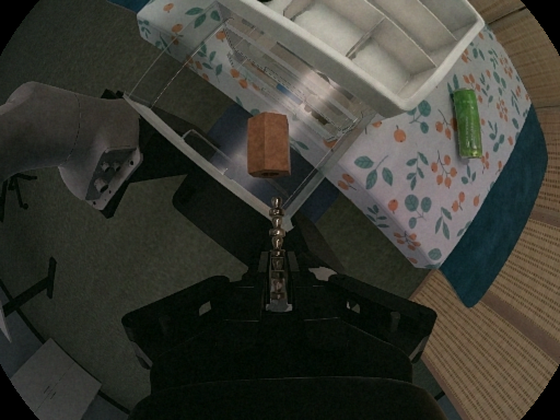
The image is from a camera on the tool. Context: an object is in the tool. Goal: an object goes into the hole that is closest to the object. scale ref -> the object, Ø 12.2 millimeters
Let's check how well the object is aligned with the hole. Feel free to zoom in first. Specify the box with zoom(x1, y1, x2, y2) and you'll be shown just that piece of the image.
zoom(200, 110, 330, 240)
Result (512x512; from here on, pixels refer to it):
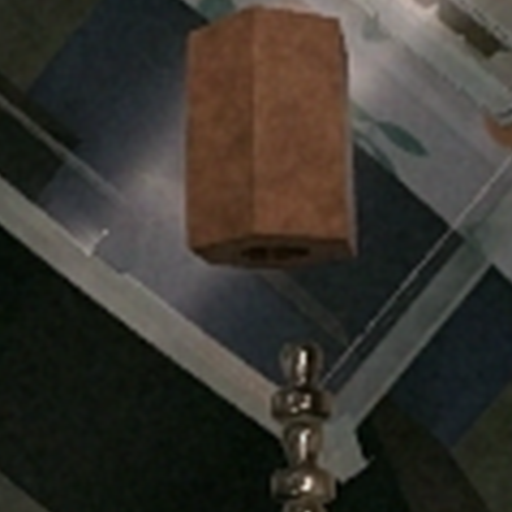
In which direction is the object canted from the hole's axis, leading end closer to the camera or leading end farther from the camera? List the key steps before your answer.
If it were straight, the object would be seen about 84° from end-on
It's seen about 72° from end-on
Its back end leans 84 - 72 = 12° closer to the camera, so its leading end points farther from the camera
Answer: Farther
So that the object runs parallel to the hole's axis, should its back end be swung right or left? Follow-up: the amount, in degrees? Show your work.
Leading end at (301, 344)
30 mm back along its center line: (303, 496)
If it were straight, that would be at (305, 497)
The difference has a component of 2.4 px left
At about 5.15 px/mm, that's 2.4 / 5.15 = 0.5 mm
Its back end leans asin(0.5 / 30) = 1° that way, so its leading end points right
Answer: Right, 1 degree
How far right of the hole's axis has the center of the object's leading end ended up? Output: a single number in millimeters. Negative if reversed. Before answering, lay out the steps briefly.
Leading end at (301, 344), hole at (274, 252)
Gap along the axis ≈ 19.4 mm
Pushed straight in, it lands at (298, 248)
Its miss has a component of 23.7 px right
Scale that way ≈ 4.91 px/mm
Offset = 23.7 / 4.91 = 4.8 mm
Answer: 4.8
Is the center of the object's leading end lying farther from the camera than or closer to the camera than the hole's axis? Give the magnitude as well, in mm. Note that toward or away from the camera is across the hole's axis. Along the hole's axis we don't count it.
Unclear from this view: somewhere between 14.0 mm closer and 4.0 mm farther. A closer look or another angle would help.
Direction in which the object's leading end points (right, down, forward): [-0.02, -0.97, 0.26]
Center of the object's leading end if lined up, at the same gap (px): (277, 347)
